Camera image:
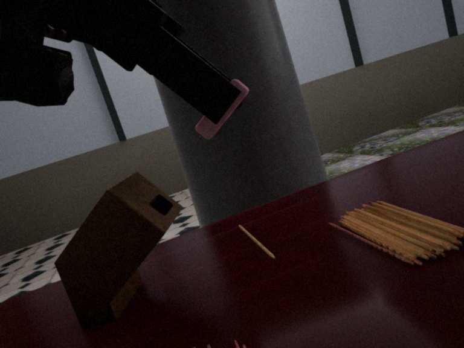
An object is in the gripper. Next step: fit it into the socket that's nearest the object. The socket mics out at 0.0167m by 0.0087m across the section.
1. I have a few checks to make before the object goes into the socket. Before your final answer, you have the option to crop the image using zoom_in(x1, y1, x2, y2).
zoom_in(130, 30, 360, 260)
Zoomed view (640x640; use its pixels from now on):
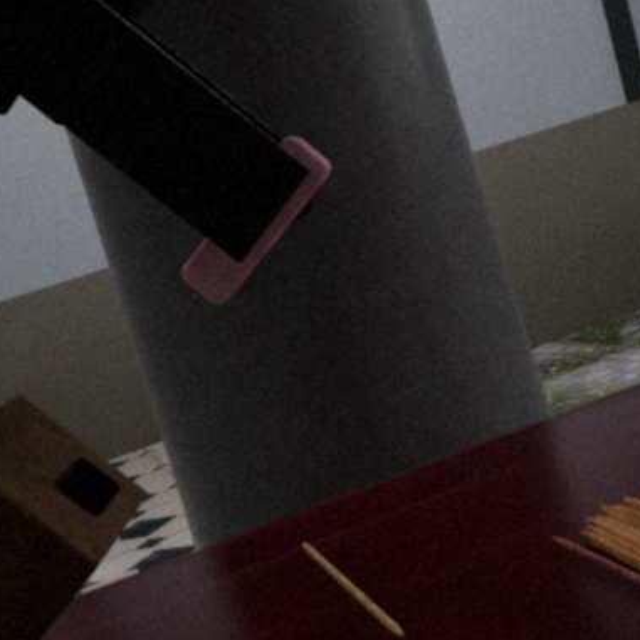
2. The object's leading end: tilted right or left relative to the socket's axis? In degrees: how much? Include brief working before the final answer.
Leading end at (204, 287)
20 mm back along its center line: (287, 182)
If it were straight, that would be at (285, 180)
The difference has a component of 3.1 px right
At about 6.85 px/mm, that's 3.1 / 6.85 = 0.5 mm
Its rear end leans asin(0.5 / 20) = 1° that way, so its leading end points left
Answer: left, 1 degree
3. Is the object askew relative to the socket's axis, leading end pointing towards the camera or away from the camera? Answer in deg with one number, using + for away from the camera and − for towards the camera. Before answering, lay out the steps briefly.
If it were straight, the object would be seen about 80° from end-on
It's seen about 79° from end-on
Its rear end leans 80 - 79 = 1° towards the camera, so its leading end points away from the camera
Answer: 1
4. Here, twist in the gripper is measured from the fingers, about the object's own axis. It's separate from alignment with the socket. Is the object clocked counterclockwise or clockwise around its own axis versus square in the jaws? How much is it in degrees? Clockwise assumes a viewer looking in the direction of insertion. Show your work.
Across its leading end, its midline runs from (183, 270) to (225, 303)
Square in the fingers, that would run from (184, 270) to (225, 304)
So it's rolled about 2° counterclockwise
Answer: counterclockwise, 2 degrees
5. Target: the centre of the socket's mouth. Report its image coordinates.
(88, 485)
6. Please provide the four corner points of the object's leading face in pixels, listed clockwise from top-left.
(175, 276), (191, 264), (231, 297), (218, 311)
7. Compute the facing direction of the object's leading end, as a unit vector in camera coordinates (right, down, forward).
[-0.63, 0.74, 0.22]
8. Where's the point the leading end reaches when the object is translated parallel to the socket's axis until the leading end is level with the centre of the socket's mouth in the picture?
(67, 467)
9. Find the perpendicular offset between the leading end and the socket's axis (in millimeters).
4.5 mm
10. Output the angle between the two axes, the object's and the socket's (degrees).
1 degree
